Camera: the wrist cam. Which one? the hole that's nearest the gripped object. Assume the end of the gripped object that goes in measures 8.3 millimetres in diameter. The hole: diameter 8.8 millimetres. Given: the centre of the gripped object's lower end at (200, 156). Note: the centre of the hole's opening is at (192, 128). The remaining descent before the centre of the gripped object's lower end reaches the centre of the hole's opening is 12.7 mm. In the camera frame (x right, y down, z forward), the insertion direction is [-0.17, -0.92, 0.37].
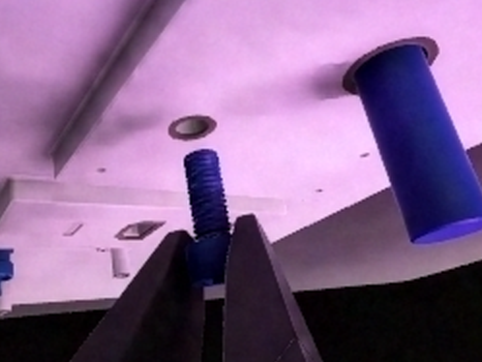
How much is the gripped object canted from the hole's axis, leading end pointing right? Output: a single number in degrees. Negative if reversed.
1

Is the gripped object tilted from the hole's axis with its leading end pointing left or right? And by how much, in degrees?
Right, 1°

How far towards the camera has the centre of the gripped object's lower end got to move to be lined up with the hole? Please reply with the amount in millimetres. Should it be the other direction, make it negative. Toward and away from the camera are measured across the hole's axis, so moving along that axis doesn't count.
-9

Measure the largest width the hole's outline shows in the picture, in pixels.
34 px

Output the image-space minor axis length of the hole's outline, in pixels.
17 px

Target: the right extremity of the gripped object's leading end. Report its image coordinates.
(218, 153)

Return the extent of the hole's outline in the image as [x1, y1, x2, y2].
[175, 119, 209, 136]

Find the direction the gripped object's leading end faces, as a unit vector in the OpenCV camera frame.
[-0.16, -0.93, 0.34]

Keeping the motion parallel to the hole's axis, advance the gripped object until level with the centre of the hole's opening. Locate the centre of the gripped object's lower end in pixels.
(191, 109)
